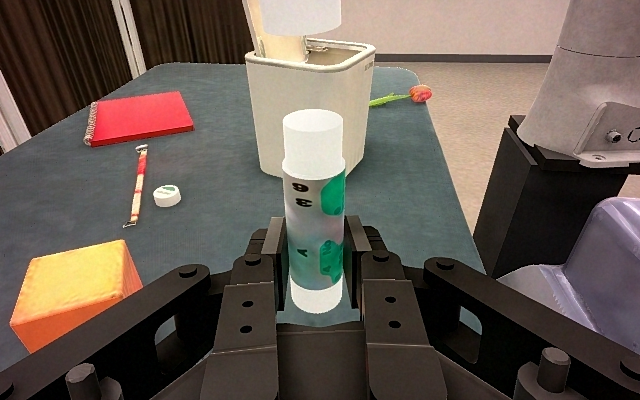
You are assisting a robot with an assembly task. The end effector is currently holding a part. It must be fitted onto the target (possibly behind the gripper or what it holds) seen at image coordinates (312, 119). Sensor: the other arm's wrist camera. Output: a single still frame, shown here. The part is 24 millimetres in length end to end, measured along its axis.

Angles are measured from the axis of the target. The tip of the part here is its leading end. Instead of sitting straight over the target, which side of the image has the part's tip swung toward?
Right

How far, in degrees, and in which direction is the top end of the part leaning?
4.0° to the left

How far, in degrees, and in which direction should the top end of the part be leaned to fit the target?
4.0° to the right

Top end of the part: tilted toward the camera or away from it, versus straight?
Toward

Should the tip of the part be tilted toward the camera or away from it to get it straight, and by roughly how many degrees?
Toward the camera, 3.2°

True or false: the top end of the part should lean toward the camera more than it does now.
False

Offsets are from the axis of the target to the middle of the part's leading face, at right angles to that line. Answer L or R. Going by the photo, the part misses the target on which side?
L

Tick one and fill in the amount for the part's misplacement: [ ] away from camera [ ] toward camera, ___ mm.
Away from camera, 3 mm
